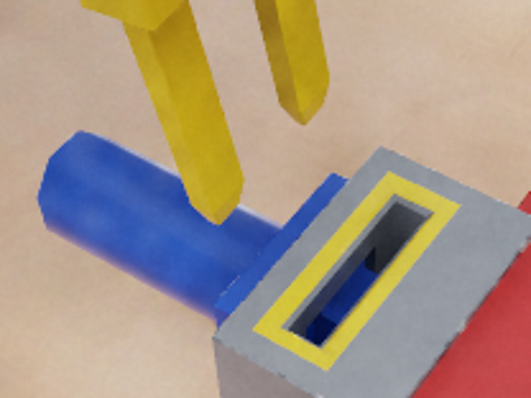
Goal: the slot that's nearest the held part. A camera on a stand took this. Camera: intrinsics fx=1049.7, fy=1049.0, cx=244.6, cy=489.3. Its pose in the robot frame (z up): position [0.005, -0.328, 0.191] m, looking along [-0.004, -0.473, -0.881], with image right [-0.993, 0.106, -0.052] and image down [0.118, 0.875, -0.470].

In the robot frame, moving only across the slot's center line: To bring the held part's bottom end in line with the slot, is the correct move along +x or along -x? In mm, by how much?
-x, 11 mm
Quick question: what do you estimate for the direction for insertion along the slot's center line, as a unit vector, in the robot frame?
[0.00, 0.00, -1.00]
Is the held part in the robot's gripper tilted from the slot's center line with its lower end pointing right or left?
Right
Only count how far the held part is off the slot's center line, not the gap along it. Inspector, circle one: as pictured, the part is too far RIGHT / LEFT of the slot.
Left
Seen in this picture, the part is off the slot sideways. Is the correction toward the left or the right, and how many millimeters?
Toward the right, 12 mm
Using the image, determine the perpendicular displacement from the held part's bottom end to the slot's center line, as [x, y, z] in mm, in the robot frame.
[-11.1, 10.2, 0.0]
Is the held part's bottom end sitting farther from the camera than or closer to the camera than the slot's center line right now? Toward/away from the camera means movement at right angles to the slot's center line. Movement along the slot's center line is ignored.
Farther
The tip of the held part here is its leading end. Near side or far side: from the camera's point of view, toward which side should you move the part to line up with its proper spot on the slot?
Near side
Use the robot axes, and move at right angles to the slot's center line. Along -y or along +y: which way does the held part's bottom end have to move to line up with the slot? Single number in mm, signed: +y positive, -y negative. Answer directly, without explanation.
+10
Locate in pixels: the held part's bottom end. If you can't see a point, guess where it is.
(268,162)
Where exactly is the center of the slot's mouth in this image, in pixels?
(359,265)
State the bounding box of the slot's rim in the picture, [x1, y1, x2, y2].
[280, 191, 434, 347]
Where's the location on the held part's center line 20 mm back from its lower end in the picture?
(233,37)
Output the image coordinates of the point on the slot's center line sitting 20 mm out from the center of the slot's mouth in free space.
(366,156)
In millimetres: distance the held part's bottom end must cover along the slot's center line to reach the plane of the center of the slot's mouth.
11 mm
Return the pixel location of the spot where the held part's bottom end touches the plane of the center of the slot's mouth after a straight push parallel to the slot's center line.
(270,219)
